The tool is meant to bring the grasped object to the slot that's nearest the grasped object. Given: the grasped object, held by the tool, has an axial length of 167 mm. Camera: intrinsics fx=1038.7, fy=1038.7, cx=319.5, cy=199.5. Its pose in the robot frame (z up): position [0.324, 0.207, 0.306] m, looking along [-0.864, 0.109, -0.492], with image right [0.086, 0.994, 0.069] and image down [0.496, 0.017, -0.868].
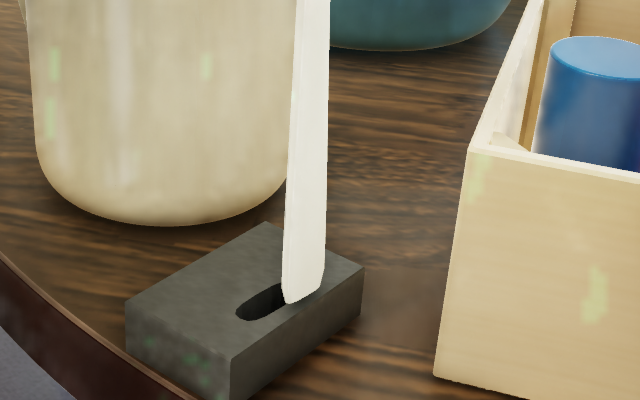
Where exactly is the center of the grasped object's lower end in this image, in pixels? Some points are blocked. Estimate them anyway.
[302, 293]

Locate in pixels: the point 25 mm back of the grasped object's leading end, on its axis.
[306, 197]

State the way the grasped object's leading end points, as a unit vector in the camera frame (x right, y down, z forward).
[-0.04, 0.91, 0.41]

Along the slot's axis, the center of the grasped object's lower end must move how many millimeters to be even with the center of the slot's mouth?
2 mm

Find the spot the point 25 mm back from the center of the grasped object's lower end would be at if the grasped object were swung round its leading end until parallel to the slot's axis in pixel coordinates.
[309, 201]

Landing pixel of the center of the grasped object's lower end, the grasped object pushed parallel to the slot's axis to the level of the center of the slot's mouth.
[302, 299]

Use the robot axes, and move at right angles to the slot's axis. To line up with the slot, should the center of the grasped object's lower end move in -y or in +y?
-y

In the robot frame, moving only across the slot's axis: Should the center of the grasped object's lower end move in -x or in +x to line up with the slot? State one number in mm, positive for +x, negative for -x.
0

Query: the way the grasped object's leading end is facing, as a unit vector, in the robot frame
[0.09, 0.02, -1.00]

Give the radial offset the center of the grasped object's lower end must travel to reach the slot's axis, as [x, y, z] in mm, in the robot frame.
[0.4, -7.8, 0.0]

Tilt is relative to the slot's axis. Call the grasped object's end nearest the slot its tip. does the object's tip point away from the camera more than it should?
no

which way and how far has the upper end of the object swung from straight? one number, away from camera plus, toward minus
+5°

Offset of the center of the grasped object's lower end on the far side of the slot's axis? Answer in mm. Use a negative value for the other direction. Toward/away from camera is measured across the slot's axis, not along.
+1

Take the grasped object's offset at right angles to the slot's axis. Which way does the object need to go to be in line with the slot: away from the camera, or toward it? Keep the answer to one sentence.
It needs to go toward the camera.

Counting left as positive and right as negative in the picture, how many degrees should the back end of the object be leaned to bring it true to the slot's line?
-2°

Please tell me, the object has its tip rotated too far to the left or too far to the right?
Too far to the right.

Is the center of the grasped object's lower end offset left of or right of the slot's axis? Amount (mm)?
right, 8 mm
